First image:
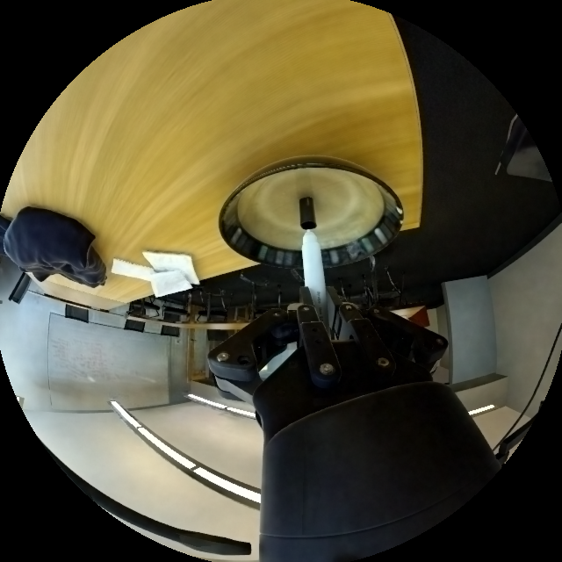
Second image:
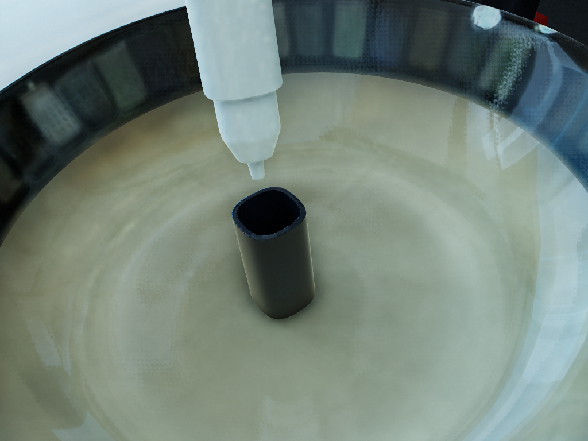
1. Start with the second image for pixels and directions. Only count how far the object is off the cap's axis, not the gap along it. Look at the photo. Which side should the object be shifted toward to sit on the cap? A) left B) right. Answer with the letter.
B
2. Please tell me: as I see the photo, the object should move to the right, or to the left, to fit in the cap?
To the right
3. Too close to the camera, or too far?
Too far.
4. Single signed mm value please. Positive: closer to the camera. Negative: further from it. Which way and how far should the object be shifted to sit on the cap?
4.1
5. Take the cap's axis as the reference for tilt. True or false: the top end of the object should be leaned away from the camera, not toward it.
False
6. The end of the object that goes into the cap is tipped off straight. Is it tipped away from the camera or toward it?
toward
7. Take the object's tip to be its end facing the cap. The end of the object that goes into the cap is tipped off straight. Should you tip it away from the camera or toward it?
away
